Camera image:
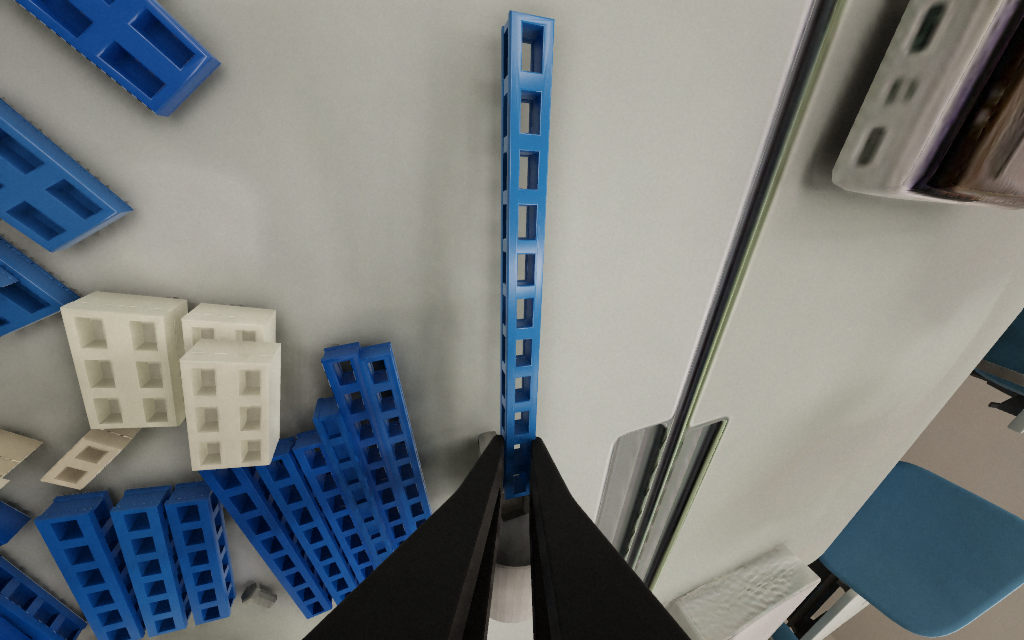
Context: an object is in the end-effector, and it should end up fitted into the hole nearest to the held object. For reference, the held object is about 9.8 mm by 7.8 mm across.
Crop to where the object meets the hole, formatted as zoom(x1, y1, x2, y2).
zoom(430, 400, 580, 550)
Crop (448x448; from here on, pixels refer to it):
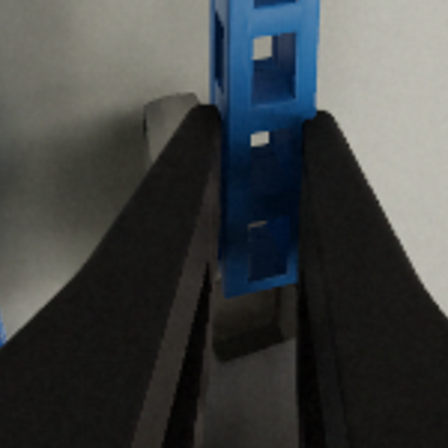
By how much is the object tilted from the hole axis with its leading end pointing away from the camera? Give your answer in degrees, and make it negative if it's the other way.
-7
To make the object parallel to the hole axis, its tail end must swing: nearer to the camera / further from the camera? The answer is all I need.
nearer
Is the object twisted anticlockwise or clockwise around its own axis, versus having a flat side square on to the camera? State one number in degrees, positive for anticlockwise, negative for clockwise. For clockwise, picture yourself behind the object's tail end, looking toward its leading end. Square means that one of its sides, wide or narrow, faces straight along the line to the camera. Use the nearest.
18
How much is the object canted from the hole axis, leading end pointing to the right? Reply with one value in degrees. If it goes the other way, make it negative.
2
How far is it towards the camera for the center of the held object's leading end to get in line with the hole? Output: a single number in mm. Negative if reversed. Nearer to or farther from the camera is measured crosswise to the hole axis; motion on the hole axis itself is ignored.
2.7
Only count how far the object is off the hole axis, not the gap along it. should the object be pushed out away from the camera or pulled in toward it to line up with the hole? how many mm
pulled in toward the camera, 2.7 mm
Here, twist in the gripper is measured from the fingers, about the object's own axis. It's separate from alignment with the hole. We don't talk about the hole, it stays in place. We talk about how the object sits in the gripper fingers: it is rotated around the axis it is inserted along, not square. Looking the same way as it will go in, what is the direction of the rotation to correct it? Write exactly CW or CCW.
CW
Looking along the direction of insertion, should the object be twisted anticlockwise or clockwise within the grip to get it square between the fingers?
clockwise
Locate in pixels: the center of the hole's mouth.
(252,309)
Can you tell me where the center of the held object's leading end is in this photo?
(257,263)
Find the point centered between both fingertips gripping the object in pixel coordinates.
(261,150)
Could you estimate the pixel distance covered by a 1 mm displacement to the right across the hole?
8.8
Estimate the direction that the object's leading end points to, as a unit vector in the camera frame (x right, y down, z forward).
[-0.01, 0.95, 0.32]
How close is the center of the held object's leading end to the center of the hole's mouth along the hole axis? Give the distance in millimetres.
4.2 mm
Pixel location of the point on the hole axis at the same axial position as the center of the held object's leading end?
(254,285)
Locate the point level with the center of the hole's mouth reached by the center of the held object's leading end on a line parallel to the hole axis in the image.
(255,287)
